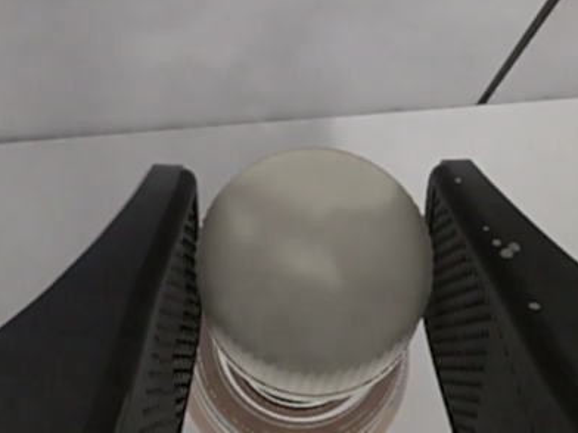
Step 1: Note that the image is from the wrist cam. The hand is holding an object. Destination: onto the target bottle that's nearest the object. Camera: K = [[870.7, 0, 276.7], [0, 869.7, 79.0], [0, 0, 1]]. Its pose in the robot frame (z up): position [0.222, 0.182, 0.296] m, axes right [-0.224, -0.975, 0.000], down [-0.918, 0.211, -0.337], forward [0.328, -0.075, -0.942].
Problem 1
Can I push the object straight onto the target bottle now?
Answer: No. Swing the object's back end 11° down in the image, pivoting on its bottom. Shift the object 1.3 mm left and 5.6 mm down in the image. Then guide it straight on.

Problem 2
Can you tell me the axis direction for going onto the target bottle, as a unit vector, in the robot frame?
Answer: [0.00, 0.00, -1.00]

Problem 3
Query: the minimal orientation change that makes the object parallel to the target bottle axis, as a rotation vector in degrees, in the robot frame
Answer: [-2, -11, 0]

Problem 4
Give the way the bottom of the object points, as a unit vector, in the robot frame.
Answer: [-0.19, 0.04, -0.98]

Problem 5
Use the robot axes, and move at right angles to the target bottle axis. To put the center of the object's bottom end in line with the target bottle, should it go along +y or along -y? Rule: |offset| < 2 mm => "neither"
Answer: +y

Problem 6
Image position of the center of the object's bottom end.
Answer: (311, 287)

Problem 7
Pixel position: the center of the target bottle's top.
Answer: (301, 329)

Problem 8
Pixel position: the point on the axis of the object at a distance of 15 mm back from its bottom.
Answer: (314, 251)

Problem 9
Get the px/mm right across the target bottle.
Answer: 6.8

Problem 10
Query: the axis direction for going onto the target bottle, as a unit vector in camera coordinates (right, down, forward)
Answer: [0.00, 0.34, 0.94]

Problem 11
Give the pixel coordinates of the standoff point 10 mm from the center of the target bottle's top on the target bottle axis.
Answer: (303, 324)

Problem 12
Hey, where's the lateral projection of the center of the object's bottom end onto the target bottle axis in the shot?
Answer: (302, 327)

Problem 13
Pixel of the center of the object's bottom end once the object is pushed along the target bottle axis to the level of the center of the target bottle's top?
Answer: (310, 289)

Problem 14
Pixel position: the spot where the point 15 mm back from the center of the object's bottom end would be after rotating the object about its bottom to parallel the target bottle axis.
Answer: (315, 274)
